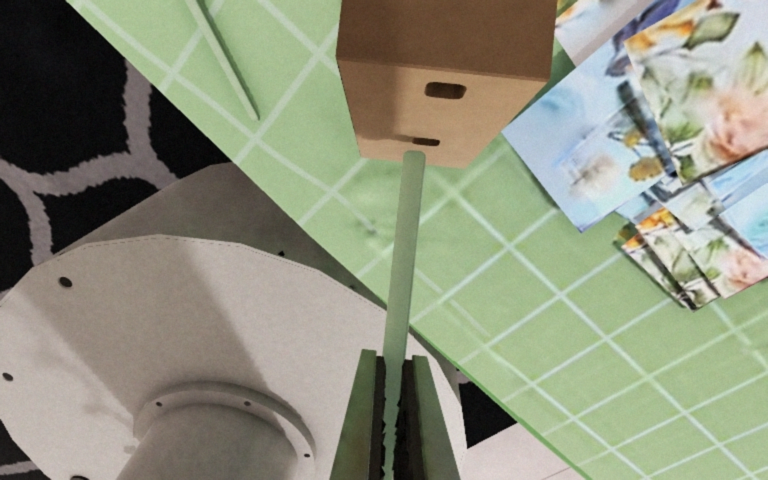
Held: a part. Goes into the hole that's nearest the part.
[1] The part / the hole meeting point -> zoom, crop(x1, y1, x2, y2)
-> crop(340, 110, 520, 290)
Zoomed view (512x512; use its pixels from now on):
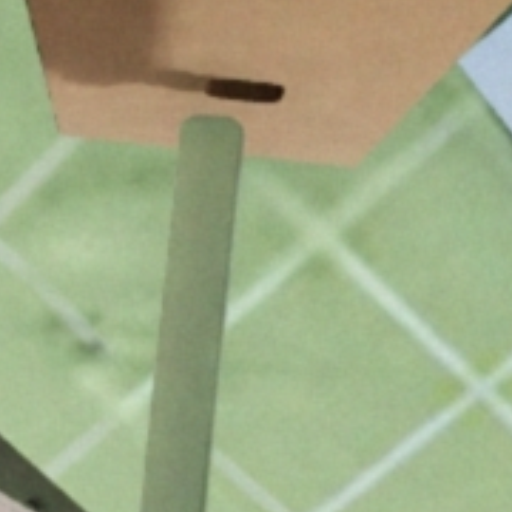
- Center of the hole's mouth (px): (244, 91)
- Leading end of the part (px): (213, 124)
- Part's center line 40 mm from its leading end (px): (174, 497)
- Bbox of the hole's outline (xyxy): [204, 78, 285, 103]
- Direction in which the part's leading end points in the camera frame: [0.11, -0.97, 0.22]
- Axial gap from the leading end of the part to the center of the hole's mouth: 4.4 mm
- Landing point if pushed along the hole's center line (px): (218, 84)
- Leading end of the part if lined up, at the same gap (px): (240, 131)
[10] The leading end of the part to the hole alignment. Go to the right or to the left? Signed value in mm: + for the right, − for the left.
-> 2.9
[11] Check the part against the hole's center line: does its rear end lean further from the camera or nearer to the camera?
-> Nearer
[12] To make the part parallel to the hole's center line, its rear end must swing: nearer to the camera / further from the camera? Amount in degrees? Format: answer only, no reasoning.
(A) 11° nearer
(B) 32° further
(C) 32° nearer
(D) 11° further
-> D
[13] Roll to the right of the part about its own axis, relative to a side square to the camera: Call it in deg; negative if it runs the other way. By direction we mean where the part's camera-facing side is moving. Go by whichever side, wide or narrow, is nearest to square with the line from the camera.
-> -6
